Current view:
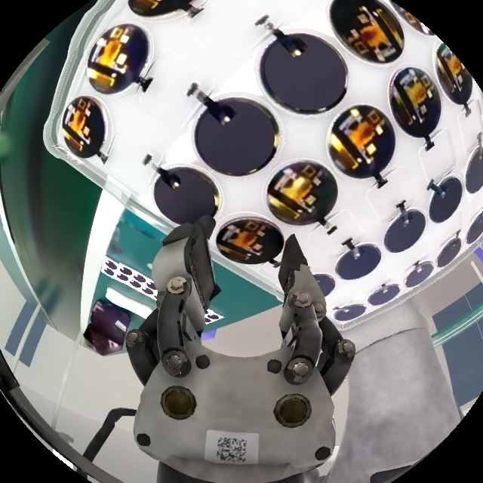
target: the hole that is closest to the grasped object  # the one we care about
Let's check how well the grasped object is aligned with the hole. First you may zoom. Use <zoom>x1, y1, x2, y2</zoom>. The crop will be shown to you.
<zoom>190, 180, 330, 320</zoom>
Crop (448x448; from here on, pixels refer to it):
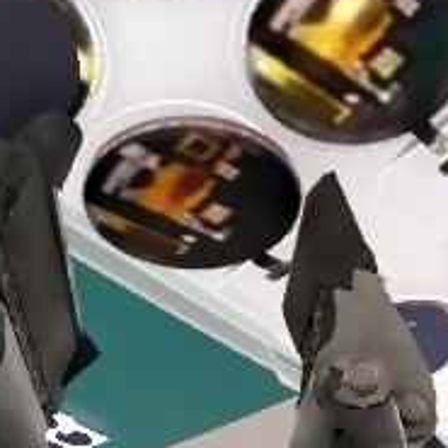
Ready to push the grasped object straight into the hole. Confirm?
No. Swing the grasped object's tail end 6° nearer to the camera, pivoting on its leading end. Shift the grasped object 2.8 mm to the left and 6.1 mm further from the camera. Then guide it straight in.
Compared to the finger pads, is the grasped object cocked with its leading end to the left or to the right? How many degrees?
Hard to tell from this view: somewhere between 10° left and 20° right. I'd look again from closer, or from another side.
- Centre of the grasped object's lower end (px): (192, 195)
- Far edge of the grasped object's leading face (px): (186, 260)
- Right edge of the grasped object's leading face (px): (299, 201)
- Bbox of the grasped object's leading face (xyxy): [83, 113, 301, 260]
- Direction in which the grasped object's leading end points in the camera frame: [0.05, -0.74, 0.66]
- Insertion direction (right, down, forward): [0.07, -0.67, 0.74]
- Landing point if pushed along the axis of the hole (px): (193, 175)
